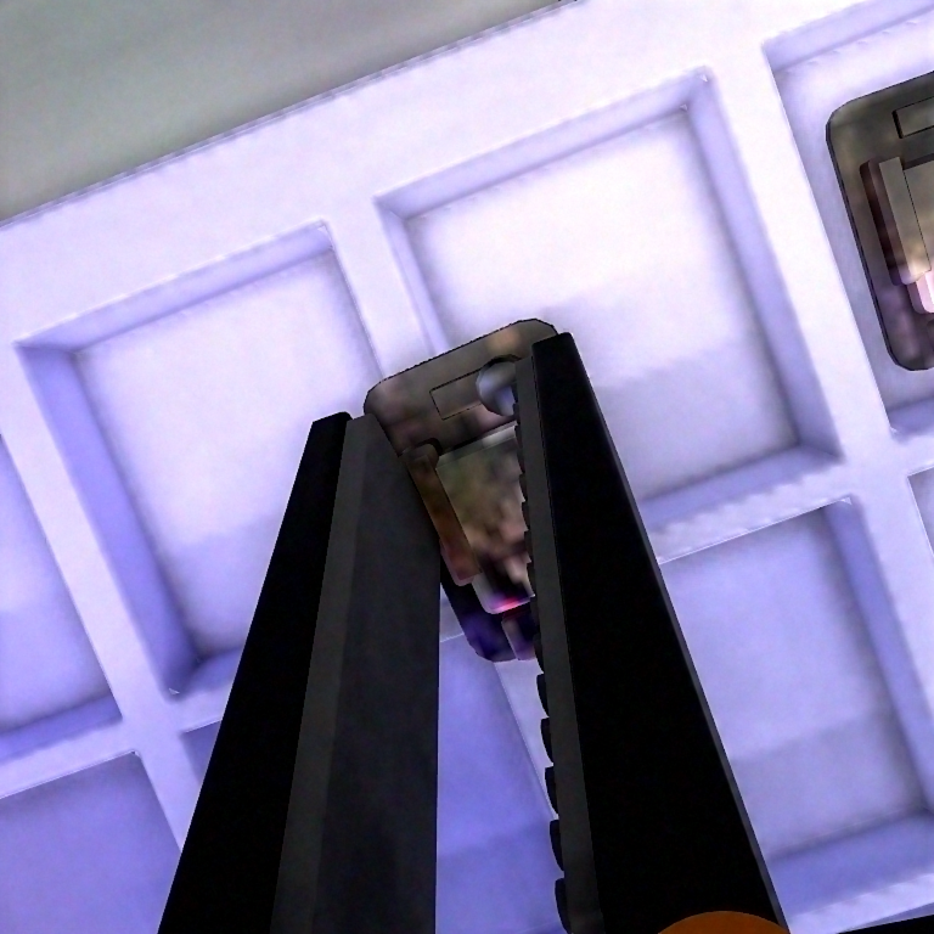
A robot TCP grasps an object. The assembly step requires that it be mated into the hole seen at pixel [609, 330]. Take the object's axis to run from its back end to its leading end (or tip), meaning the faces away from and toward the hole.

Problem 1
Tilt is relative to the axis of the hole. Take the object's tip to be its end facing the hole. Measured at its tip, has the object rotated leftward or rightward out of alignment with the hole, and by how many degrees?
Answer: Rightward, 4°
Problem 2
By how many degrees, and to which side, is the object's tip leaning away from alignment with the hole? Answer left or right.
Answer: 4 degrees, right
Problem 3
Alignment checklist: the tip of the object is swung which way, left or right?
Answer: right
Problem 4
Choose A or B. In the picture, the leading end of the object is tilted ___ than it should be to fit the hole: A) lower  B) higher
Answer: B
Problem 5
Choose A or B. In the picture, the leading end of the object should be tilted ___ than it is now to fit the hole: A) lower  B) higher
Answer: A
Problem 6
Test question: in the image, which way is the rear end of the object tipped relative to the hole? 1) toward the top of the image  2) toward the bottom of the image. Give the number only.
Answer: 2
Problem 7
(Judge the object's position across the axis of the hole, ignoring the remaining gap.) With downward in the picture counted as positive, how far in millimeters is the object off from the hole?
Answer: +20.7 mm
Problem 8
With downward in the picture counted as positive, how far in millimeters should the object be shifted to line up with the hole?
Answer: -20.7 mm
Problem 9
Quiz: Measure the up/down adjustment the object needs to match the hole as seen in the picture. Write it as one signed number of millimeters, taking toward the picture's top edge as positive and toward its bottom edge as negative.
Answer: +20.7 mm
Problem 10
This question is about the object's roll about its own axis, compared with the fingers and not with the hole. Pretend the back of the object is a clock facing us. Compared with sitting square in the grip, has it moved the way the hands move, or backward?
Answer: It has moved backward, 4°.
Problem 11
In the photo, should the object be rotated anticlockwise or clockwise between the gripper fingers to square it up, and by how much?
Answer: It should be rotated 4° clockwise between the fingers.
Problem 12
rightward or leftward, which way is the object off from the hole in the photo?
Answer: leftward
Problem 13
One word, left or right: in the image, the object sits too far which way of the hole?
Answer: left
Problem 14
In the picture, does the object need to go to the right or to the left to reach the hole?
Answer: It needs to go to the right.
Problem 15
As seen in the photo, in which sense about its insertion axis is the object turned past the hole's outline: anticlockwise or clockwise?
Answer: anticlockwise
